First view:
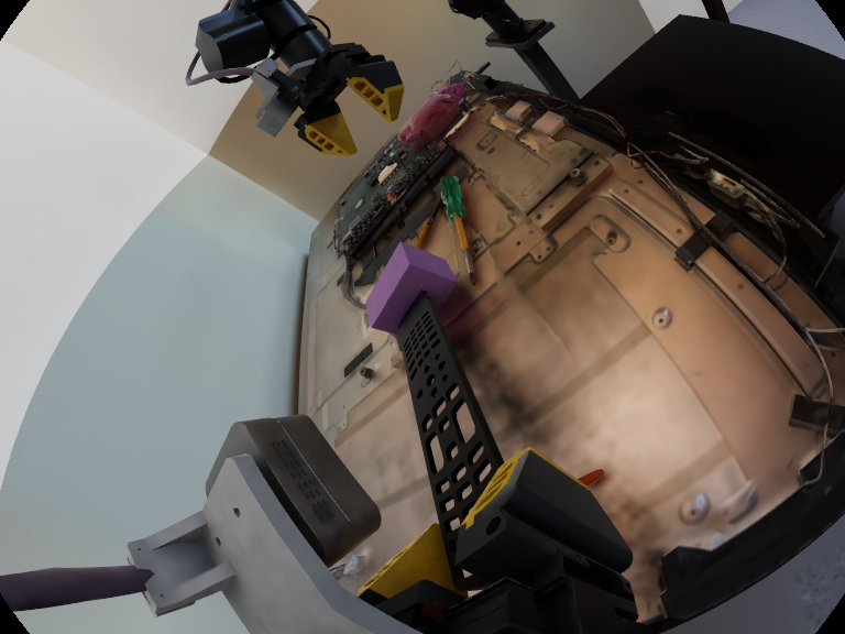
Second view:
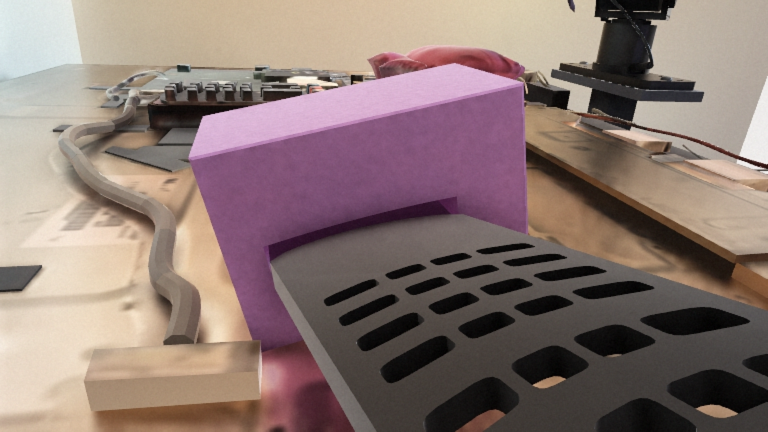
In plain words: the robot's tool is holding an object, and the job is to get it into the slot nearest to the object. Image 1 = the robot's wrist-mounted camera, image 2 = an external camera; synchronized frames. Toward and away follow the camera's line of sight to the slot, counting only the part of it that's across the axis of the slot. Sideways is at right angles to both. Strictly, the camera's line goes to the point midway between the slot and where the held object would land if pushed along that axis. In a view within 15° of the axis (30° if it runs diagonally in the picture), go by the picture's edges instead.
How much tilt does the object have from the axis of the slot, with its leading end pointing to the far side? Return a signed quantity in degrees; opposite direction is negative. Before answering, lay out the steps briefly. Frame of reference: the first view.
If it were straight, the object would be seen about 41° from end-on
It's seen about 27° from end-on
Its tail end leans 41 - 27 = 14° to the near side, so its leading end points to the far side
So: 14
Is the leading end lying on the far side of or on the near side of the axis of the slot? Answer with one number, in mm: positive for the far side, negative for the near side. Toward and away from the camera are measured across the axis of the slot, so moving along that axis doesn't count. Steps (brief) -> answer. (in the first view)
The first view: leading end at (412, 312), slot at (412, 309)
The second view: leading end at (363, 240), slot at (365, 232)
Let g be the gap along the axis, d the offset away from the first view's camera, and s the offset to the right in the first view
s ≈ -0.1 mm
In the first view it looks 2.7 mm out along the axis: 0.65 g + 0.76 d = 2.7
In the second view it looks -1.4 mm across the axis (right is positive): -0.87 d + 0.49 s = -1.4
Solving: g = 2.3 mm, d = 1.6 mm
So: 1.6
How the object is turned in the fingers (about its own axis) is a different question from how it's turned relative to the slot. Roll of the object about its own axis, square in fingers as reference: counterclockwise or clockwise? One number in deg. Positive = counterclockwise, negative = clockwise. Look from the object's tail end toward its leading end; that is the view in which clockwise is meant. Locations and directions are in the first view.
4
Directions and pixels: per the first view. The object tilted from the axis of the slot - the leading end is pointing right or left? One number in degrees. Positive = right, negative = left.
1
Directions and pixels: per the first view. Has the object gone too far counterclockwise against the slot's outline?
No
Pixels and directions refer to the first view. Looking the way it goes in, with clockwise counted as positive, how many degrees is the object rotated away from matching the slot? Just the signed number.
+5
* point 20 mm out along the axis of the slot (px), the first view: (416, 322)
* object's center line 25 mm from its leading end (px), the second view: (405, 267)
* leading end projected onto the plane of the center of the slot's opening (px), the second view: (361, 236)
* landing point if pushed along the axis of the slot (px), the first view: (412, 310)
